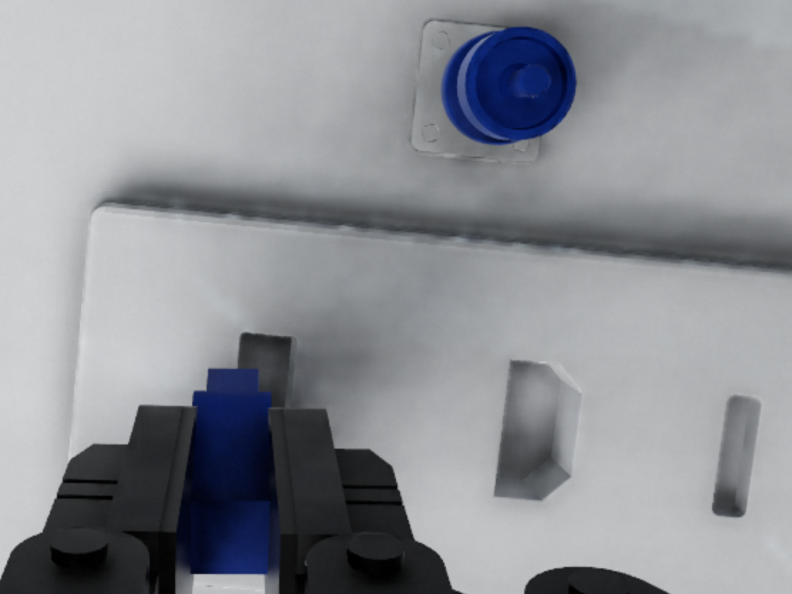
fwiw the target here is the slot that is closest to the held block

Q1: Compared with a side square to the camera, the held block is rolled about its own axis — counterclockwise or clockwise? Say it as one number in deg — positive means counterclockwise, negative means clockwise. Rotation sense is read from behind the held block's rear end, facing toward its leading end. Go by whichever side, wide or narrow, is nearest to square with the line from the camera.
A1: 1
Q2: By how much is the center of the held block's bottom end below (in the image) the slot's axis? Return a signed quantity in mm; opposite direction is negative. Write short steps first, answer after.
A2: Leading end at (232, 431), slot at (261, 407)
Gap along the axis ≈ 3.9 mm
Pushed straight in, it lands at (232, 425)
Its miss has a component of 17.7 px down in the image
Scale that way ≈ 7.43 px/mm
Offset = 17.7 / 7.43 = 2.4 mm
Final answer: 2.4
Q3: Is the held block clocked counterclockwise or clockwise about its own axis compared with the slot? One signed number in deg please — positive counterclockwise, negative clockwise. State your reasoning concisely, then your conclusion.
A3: Across its leading end, its midline runs from (207, 431) to (257, 432)
Matched to the slot, that would run from (208, 429) to (257, 434)
So it's rolled about 5° counterclockwise
Final answer: 5
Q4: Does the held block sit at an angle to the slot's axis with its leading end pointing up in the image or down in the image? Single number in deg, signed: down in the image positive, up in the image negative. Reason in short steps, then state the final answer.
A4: Leading end at (232, 431)
20 mm back along its center line: (230, 510)
If it were straight, that would be at (234, 468)
The difference has a component of 43.8 px down in the image
At about 8.48 px/mm, that's 43.8 / 8.48 = 5.2 mm
Its rear end leans asin(5.2 / 20) = 15° that way, so its leading end points up in the image
Final answer: -15
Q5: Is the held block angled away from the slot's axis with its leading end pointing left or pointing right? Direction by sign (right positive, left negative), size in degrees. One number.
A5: 1
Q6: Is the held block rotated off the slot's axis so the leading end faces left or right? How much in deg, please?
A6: 1° right
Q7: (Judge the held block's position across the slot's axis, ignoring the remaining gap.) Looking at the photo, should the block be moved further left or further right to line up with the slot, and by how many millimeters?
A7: Further right, 3.9 mm
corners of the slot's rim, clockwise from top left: (240, 332), (297, 337), (282, 482), (226, 477)
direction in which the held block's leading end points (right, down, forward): [-0.01, -0.36, 0.93]
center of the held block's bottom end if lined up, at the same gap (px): (262, 413)
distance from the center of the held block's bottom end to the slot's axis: 4.6 mm
